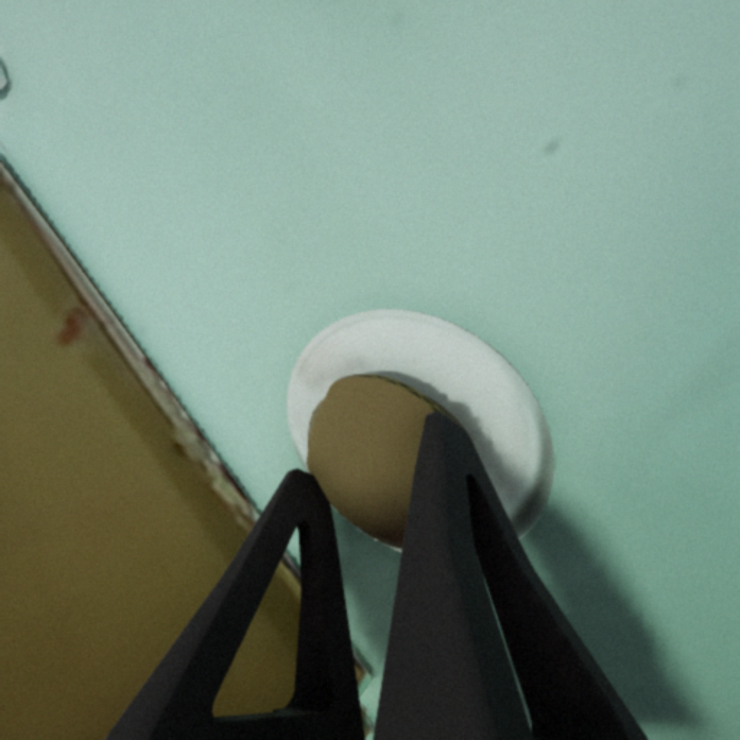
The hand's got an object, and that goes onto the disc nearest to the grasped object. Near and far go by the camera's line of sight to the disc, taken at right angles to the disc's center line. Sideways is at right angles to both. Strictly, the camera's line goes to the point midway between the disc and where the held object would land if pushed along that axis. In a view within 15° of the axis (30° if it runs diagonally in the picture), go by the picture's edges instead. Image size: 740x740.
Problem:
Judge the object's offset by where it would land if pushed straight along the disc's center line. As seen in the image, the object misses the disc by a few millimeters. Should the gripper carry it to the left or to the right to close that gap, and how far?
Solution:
To the right, 3 mm
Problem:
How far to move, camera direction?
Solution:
3 mm away from the camera.
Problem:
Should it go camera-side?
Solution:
No.
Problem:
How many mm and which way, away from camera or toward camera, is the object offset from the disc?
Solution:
3 mm toward the camera.
